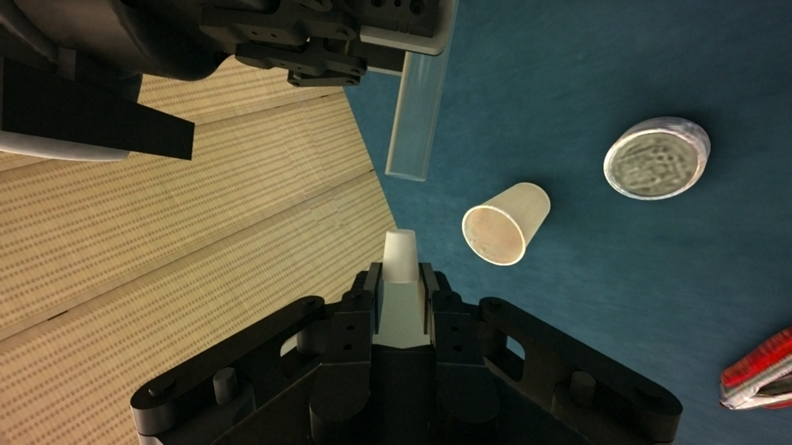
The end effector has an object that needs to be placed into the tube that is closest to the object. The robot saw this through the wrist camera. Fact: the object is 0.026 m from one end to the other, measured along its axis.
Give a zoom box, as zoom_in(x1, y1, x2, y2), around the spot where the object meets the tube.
zoom_in(310, 140, 490, 320)
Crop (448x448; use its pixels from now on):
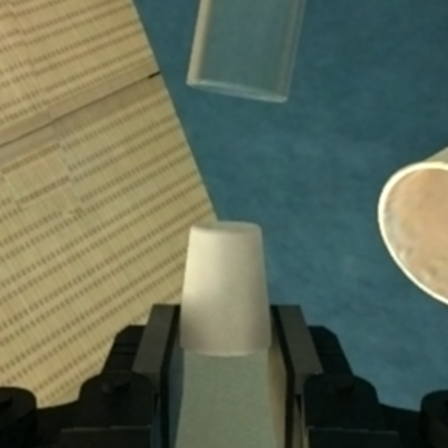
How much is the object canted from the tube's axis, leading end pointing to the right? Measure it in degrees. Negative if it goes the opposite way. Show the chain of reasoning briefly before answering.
Leading end at (225, 225)
20 mm back along its center line: (224, 315)
If it were straight, that would be at (209, 313)
The difference has a component of 15.1 px to the right
At about 4.54 px/mm, that's 15.1 / 4.54 = 3.3 mm
Its tail end leans asin(3.3 / 20) = 9° that way, so its leading end points to the left
Final answer: -9
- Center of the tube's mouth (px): (236, 93)
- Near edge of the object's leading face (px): (225, 230)
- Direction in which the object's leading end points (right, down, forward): [0.01, -1.00, -0.10]
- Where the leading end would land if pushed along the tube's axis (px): (248, 97)
